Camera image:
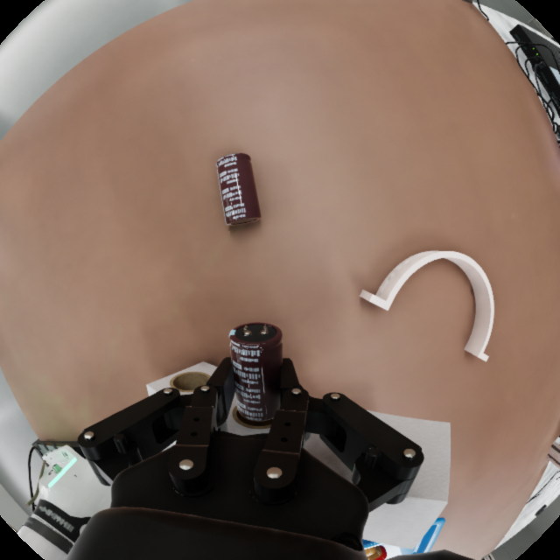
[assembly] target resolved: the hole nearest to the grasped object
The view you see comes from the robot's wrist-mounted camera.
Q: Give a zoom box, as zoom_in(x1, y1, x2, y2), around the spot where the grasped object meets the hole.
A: zoom_in(190, 300, 340, 450)
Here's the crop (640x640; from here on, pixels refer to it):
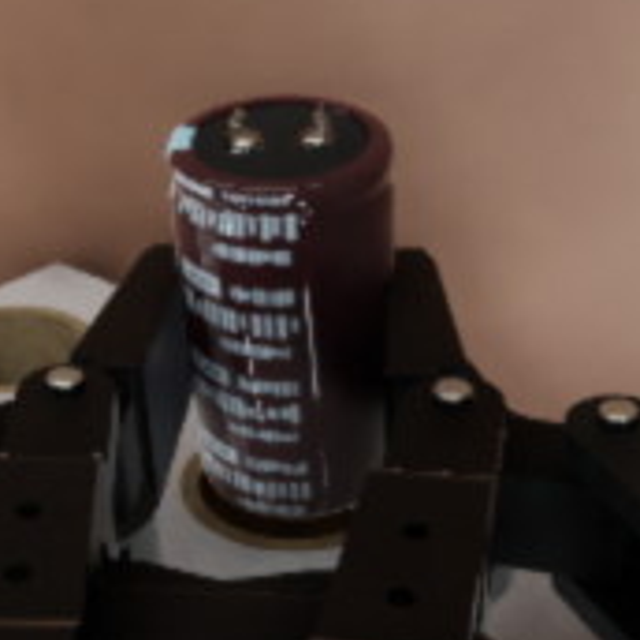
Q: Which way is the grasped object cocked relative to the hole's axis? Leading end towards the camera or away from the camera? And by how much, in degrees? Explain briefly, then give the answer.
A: Leading end at (297, 455)
50 mm back along its center line: (283, 202)
If it were straight, that would be at (285, 183)
The difference has a component of 15.9 px towards the camera
At about 2.37 px/mm, that's 15.9 / 2.37 = 6.7 mm
Its rear end leans asin(6.7 / 50) = 8° that way, so its leading end points away from the camera
Answer: 8 deg away
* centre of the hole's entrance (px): (297, 478)
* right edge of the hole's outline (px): (397, 473)
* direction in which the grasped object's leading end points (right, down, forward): [0.01, 0.97, 0.24]
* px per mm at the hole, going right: 5.9
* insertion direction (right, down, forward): [0.01, 0.99, 0.11]
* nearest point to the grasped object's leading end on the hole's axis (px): (296, 454)
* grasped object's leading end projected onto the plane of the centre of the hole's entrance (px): (299, 479)
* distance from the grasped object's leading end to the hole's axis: 0.2 mm
